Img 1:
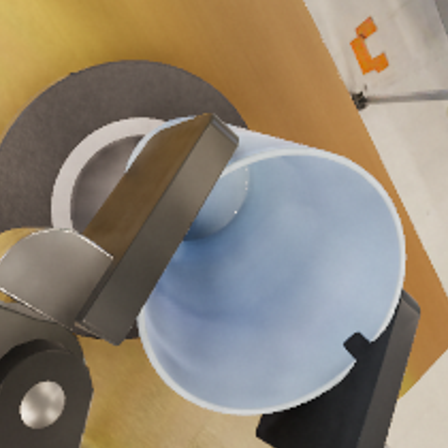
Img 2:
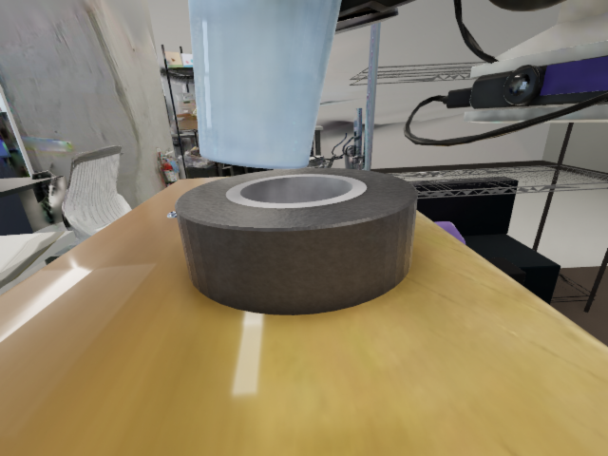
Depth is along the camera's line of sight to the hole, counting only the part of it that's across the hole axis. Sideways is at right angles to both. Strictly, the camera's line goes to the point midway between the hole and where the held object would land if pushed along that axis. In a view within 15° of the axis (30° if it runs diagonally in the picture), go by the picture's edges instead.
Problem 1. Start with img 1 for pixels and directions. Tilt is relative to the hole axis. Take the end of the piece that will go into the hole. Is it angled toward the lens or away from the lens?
Away from the lens
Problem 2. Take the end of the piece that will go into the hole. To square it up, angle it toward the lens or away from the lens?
Toward the lens
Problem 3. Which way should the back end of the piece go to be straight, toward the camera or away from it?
Away from the camera, by 2.2°.
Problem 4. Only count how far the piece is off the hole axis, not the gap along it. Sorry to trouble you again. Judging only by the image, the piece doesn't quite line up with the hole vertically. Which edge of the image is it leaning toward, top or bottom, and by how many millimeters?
Top, 13 mm
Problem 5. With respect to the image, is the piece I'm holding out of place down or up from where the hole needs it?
up
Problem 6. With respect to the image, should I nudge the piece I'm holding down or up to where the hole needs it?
down
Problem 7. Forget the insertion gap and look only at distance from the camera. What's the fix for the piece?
Move it toward the camera.
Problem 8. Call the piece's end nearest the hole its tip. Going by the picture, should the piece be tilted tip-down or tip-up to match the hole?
tip-down
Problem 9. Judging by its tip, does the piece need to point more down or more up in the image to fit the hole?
down
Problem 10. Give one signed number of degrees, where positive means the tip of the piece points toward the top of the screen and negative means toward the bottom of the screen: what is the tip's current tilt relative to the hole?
9.2
